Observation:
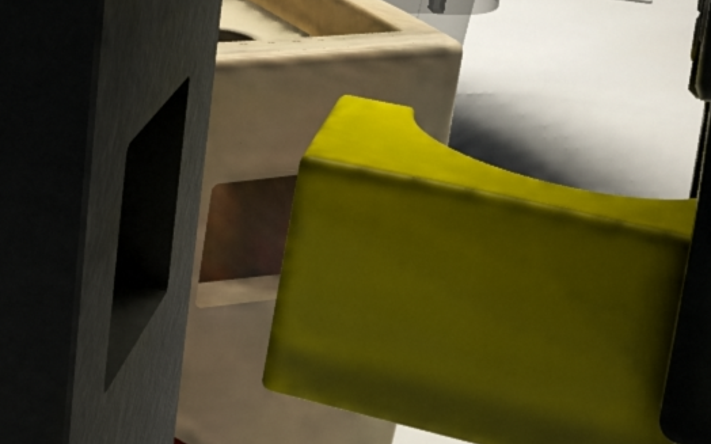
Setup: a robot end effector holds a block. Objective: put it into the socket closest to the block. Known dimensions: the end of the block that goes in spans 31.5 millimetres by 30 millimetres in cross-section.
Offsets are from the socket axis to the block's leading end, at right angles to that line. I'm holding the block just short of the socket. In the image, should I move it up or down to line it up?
down

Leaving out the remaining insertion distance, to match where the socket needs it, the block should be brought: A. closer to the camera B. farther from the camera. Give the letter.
A

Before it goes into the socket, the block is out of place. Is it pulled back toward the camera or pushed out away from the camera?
Pushed out

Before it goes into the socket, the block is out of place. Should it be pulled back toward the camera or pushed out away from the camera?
Pulled back

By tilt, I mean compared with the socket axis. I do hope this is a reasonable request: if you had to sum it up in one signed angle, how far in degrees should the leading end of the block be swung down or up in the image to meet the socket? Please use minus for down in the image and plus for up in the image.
-2°
